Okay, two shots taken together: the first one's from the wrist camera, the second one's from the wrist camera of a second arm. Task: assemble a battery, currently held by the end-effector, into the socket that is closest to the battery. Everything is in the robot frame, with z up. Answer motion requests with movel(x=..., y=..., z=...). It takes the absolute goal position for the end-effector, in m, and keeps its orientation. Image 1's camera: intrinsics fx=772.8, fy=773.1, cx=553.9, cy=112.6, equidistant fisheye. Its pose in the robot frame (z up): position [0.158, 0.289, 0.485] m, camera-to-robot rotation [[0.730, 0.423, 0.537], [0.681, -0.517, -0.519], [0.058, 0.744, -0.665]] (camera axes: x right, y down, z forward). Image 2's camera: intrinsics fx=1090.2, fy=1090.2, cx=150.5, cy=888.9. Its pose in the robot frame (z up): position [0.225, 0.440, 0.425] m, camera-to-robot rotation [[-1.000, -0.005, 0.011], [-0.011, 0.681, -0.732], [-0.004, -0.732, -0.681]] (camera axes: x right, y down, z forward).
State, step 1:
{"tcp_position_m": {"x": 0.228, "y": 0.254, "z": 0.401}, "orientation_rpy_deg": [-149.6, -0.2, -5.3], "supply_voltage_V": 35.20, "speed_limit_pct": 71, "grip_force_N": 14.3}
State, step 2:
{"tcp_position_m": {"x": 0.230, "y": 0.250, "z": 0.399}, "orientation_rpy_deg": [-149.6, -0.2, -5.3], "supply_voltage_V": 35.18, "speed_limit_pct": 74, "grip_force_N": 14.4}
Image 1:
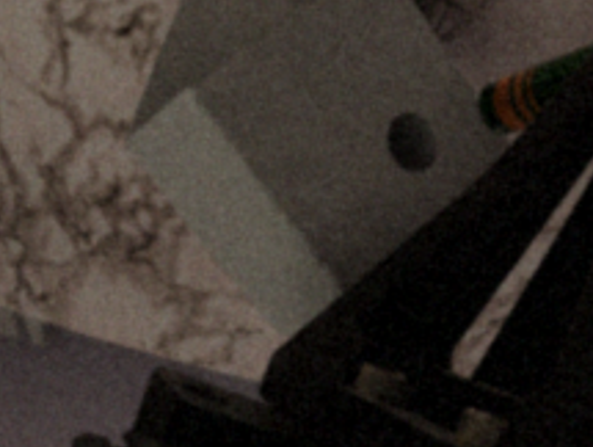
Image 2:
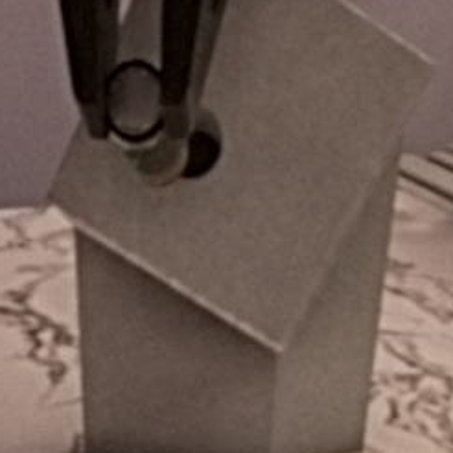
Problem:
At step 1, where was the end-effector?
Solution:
{"x": 0.228, "y": 0.254, "z": 0.401}

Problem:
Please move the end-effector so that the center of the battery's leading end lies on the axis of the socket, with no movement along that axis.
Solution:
movel(x=0.225, y=0.249, z=0.404)
